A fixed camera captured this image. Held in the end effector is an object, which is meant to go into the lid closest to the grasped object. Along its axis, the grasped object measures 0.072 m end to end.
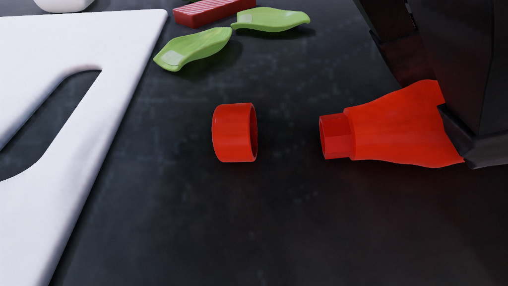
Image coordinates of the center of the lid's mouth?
(253, 132)

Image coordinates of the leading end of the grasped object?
(322, 137)

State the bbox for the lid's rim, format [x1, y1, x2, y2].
[249, 106, 257, 156]

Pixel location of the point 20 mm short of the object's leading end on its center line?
(381, 129)

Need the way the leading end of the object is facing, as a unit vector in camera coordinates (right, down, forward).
[-0.97, 0.13, 0.20]

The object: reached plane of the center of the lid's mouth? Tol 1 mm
no

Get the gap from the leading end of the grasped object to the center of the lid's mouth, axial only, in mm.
23.9

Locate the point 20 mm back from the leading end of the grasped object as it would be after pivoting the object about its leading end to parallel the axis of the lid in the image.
(381, 135)

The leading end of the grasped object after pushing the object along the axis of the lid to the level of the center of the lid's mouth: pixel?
(257, 140)

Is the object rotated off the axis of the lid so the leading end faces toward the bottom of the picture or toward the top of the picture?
down

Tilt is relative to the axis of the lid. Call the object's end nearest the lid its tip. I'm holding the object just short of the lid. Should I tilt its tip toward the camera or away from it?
Toward the camera.

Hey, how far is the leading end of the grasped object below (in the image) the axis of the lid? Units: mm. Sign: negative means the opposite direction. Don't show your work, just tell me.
+3.0

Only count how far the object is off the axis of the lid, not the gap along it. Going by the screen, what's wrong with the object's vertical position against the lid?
It's low

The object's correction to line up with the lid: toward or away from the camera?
Toward

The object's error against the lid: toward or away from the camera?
Away
